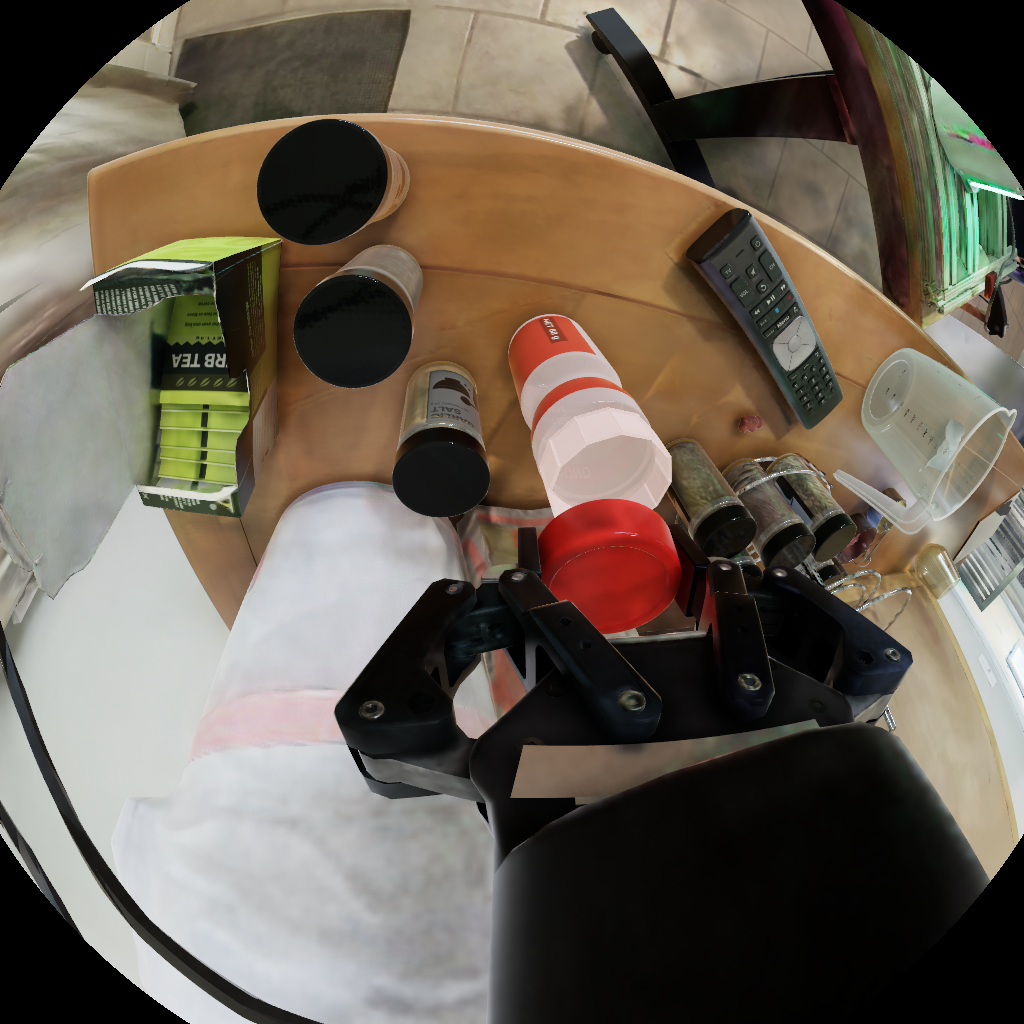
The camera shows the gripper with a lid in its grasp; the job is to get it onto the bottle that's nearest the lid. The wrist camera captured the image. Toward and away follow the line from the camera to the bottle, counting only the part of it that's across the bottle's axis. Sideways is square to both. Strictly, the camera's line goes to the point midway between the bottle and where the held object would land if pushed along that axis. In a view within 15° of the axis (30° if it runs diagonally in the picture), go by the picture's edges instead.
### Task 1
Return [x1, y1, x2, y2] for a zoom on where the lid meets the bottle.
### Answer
[440, 350, 760, 670]
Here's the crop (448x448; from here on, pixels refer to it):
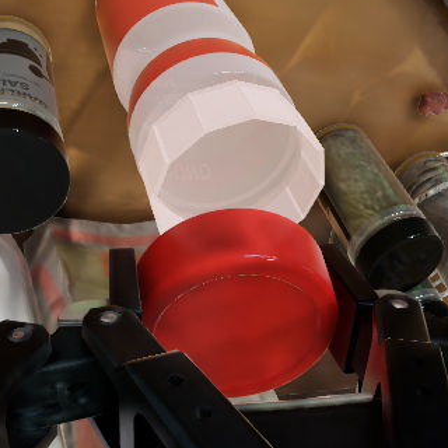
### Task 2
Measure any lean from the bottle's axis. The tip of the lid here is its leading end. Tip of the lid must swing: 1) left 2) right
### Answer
1
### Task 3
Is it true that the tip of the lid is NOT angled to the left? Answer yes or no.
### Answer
yes
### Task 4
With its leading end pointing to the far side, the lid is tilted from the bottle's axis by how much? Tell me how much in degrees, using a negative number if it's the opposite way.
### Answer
11
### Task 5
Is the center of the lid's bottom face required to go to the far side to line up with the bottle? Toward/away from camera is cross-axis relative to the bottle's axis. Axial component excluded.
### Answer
No
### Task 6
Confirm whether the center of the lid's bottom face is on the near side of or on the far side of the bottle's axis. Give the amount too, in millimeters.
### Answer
23.3 mm to the far side
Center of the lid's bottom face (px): (229, 287)
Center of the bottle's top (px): (241, 192)
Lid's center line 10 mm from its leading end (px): (233, 312)
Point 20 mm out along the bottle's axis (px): (266, 247)
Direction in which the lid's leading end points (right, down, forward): [0.05, -0.60, 0.80]
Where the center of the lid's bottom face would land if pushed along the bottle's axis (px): (220, 262)
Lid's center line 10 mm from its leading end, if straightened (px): (239, 315)
